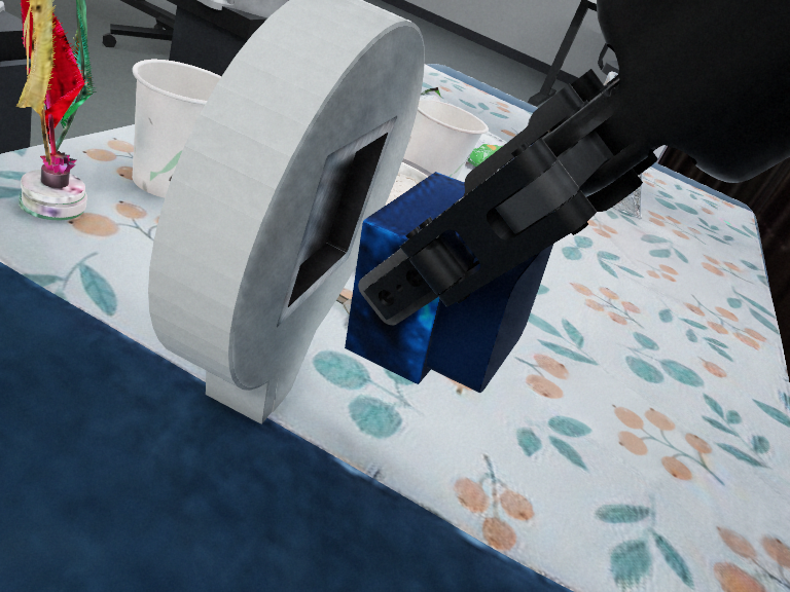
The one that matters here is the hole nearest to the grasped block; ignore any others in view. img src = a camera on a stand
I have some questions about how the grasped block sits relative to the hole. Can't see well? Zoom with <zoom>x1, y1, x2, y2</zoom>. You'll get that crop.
<zoom>240, 20, 570, 350</zoom>
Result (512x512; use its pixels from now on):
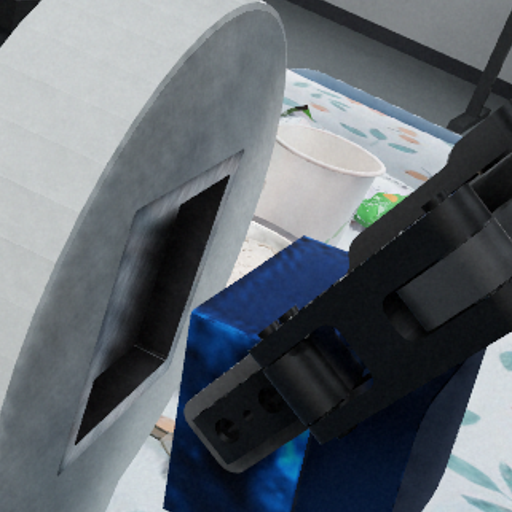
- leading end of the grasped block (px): (235, 369)
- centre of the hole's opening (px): (155, 305)
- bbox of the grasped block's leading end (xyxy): [162, 234, 305, 510]
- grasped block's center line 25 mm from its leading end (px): (313, 403)
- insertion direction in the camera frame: [-0.89, -0.44, 0.12]
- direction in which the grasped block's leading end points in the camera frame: [-0.86, -0.39, 0.32]
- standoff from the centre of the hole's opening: 2.7 cm
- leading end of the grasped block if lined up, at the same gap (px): (241, 346)
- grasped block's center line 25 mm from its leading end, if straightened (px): (315, 408)
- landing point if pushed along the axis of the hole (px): (151, 328)
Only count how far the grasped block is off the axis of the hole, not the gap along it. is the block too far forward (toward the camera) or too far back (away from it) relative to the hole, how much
too far back, 8 mm
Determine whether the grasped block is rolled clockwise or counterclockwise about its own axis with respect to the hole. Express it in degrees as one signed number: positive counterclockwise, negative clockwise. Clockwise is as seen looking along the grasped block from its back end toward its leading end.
+6
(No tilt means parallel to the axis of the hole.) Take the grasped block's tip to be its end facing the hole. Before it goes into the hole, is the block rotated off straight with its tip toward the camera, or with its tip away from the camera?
It's rotated with its tip away from the camera.
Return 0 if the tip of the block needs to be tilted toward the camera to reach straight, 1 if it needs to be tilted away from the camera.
0
